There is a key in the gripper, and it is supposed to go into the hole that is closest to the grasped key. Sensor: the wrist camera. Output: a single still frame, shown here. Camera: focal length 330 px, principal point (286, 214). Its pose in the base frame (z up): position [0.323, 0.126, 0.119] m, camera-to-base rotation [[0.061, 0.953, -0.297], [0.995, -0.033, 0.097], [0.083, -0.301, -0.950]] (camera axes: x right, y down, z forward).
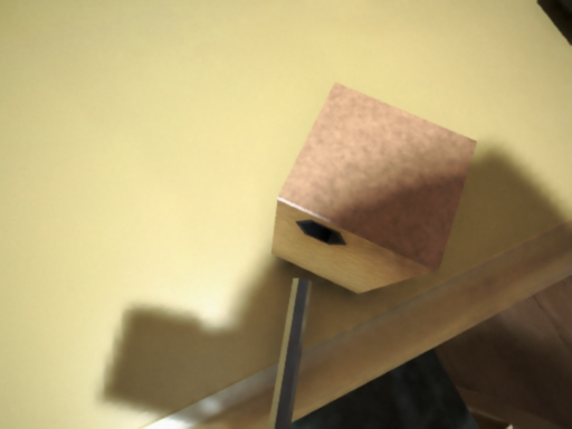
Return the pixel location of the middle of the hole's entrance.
(320, 233)

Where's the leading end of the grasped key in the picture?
(302, 280)

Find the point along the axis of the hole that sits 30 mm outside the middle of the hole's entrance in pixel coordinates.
(262, 365)

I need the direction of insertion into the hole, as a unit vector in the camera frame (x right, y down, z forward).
[0.41, -0.86, 0.31]

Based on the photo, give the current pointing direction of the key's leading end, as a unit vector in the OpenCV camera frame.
[0.18, -0.92, 0.34]

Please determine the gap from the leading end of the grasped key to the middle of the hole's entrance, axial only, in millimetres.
10.7 mm

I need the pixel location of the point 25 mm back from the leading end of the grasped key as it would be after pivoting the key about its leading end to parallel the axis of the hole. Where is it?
(254, 392)

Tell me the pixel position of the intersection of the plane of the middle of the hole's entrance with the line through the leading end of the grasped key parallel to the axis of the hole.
(320, 238)

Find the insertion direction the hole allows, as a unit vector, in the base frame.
[-0.88, 0.47, 0.00]

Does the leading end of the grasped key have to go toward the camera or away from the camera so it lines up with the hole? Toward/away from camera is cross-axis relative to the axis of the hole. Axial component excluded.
toward

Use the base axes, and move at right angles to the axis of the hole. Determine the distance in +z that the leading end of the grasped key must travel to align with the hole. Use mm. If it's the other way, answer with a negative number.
4.1

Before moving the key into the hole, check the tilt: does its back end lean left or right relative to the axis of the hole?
right

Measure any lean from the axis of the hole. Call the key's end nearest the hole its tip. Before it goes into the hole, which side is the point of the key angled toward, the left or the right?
It's angled toward the left.

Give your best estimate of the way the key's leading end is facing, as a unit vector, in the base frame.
[-0.97, 0.24, -0.03]
